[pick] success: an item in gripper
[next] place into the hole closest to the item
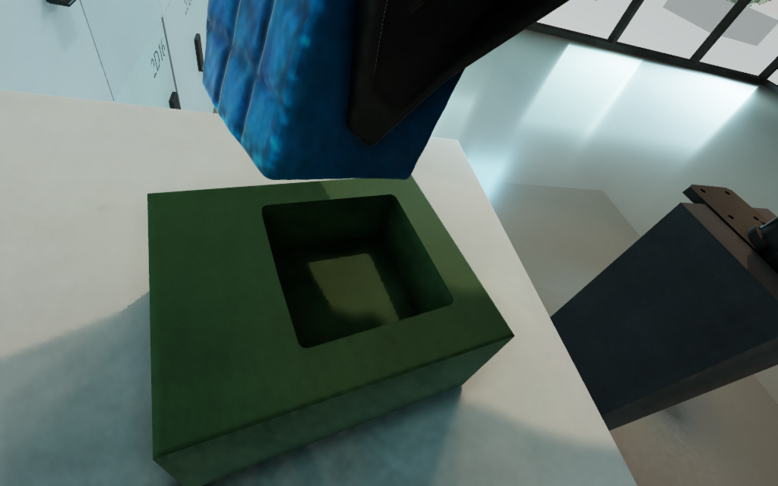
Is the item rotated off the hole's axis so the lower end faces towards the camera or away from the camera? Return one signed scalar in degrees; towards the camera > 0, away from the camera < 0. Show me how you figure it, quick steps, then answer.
If it were straight, the item would be seen about 57° from end-on
It's seen about 69° from end-on
Its tail end leans 69 - 57 = 12° away from the camera, so its lower end points towards the camera
Answer: 12
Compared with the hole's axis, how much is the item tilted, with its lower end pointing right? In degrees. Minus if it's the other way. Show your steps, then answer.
Lower end at (308,135)
30 mm back along its center line: (335,49)
If it were straight, that would be at (315,48)
The difference has a component of 17.6 px right
At about 3.35 px/mm, that's 17.6 / 3.35 = 5.3 mm
Its tail end leans asin(5.3 / 30) = 10° that way, so its lower end points left
Answer: -10
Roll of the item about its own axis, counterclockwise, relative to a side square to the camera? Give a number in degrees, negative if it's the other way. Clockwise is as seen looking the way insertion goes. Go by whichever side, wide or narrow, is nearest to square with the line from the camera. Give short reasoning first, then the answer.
Across its lower end, its midline runs from (224,124) to (369,143)
Square to the camera, that would run from (223,103) to (382,163)
So it's rolled about 33° counterclockwise
Answer: 33
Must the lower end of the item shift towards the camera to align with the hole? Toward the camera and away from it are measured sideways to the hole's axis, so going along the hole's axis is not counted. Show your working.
Lower end at (308,135), hole at (356,254)
Gap along the axis ≈ 37.2 mm
Pushed straight in, it lands at (301,209)
Its miss has a component of 35.8 px away from the camera
Scale that way ≈ 1.73 px/mm
Offset = 35.8 / 1.73 = 20.7 mm
Answer: Yes
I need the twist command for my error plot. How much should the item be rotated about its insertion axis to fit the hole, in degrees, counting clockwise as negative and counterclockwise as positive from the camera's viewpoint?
-10°
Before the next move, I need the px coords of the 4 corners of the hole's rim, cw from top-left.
(259,205), (393,192), (459,306), (297,350)
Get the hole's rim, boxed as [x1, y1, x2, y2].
[259, 192, 459, 350]
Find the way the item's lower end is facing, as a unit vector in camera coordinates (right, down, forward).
[-0.40, 0.75, 0.52]
